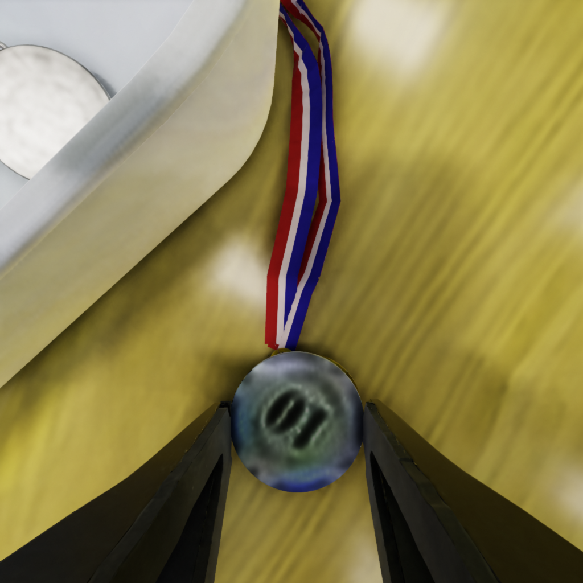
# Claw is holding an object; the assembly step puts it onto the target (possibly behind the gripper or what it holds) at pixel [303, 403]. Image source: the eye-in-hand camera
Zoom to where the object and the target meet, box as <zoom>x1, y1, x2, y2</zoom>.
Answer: <zoom>190, 310, 420, 540</zoom>
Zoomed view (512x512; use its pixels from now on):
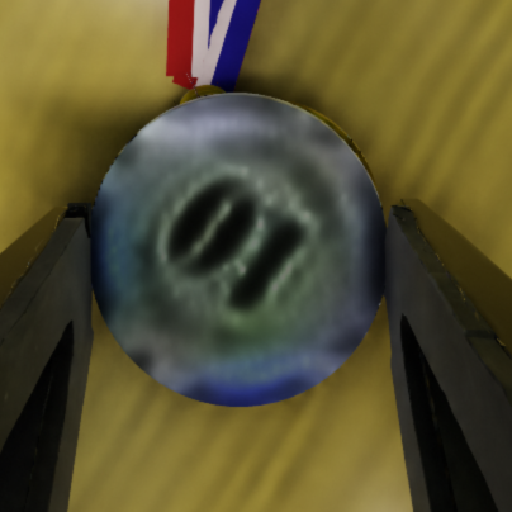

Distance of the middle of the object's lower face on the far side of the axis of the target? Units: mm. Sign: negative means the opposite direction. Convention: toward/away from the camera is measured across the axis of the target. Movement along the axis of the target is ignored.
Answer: 0.2

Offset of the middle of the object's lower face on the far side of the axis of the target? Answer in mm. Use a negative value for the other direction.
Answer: 0.2

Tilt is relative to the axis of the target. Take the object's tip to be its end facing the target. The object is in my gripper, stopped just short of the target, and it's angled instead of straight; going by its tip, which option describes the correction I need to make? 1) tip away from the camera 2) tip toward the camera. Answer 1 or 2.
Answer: 2

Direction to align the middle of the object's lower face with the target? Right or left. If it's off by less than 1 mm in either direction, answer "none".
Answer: right

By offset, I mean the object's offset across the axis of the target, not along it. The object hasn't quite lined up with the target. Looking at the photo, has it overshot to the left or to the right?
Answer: It has overshot to the left.

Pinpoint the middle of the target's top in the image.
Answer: (252, 209)

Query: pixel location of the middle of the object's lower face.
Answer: (237, 240)

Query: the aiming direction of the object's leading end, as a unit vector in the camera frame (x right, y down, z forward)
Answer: [0.03, 0.10, 0.99]

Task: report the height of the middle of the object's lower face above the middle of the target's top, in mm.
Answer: 8.7

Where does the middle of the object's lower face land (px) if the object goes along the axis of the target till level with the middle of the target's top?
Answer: (238, 210)

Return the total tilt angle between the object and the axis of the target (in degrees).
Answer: 12
